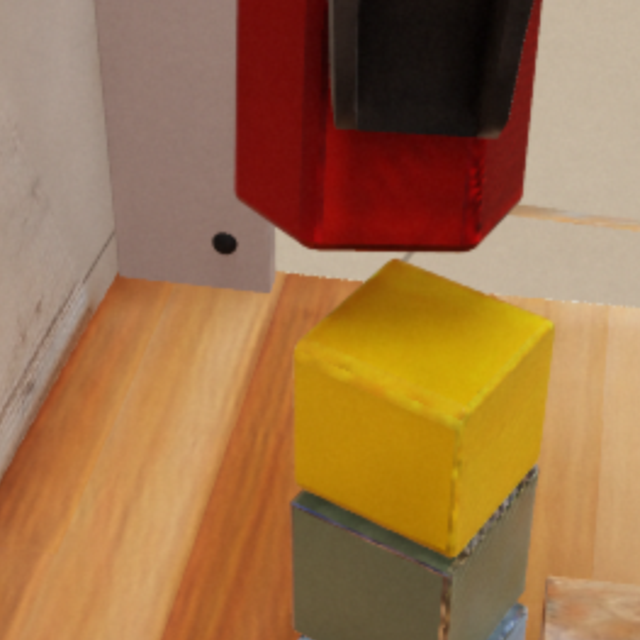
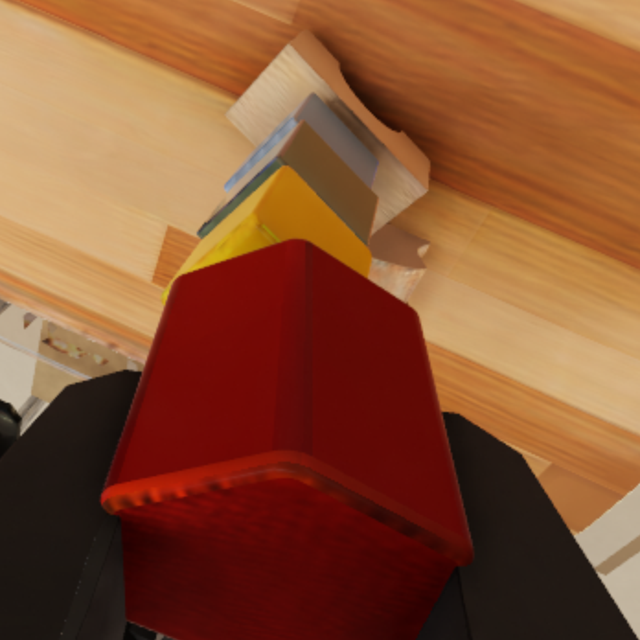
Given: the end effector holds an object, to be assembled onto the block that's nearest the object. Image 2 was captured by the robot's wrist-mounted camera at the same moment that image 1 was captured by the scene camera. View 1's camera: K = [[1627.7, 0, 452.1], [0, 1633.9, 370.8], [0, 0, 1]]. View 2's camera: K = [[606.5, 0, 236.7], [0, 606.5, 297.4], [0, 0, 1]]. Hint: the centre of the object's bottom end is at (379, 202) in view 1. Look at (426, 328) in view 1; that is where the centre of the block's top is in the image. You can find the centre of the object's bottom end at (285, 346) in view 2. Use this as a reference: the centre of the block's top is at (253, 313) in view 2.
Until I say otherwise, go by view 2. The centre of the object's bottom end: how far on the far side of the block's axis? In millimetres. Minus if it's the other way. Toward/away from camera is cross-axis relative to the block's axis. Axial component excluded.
-8.5
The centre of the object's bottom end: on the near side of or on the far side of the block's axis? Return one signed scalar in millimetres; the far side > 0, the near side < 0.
-8.5
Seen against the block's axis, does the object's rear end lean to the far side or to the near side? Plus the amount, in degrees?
0 degrees
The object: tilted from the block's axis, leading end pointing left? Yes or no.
yes
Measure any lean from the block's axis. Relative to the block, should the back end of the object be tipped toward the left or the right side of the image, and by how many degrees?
Toward the left side, 11 degrees
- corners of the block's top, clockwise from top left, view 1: (290, 341), (393, 251), (558, 316), (464, 416)
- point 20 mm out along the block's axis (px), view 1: (433, 215)
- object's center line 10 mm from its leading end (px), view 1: (383, 136)
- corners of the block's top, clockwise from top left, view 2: (156, 303), (253, 216), (359, 324), (253, 393)
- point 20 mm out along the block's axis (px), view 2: (222, 377)
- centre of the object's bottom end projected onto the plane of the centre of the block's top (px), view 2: (304, 294)
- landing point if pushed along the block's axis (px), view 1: (376, 293)
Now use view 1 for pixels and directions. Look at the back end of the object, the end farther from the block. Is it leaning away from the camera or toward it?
Away
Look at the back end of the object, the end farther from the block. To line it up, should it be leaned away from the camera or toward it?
Toward it
